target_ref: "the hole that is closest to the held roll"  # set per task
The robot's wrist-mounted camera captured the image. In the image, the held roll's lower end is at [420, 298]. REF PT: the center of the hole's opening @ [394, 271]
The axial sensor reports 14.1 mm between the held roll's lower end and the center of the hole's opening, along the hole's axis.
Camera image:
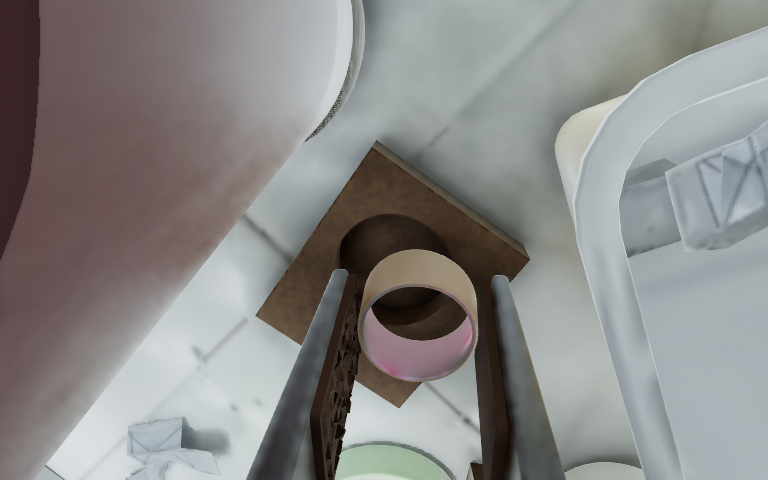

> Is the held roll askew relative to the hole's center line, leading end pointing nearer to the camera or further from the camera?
nearer

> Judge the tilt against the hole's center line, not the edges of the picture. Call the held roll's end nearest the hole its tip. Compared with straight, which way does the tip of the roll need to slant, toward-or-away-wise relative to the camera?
Away from the camera

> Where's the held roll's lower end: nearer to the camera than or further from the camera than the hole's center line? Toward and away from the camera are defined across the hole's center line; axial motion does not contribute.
further

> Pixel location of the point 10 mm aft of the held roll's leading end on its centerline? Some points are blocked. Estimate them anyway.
[418, 319]

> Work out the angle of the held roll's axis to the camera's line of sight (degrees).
32

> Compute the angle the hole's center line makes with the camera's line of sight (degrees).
23

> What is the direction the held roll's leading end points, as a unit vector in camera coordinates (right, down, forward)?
[0.09, -0.44, 0.89]

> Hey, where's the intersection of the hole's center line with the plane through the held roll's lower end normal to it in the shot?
[390, 290]

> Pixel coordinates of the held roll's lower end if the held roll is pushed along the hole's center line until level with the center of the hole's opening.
[421, 278]
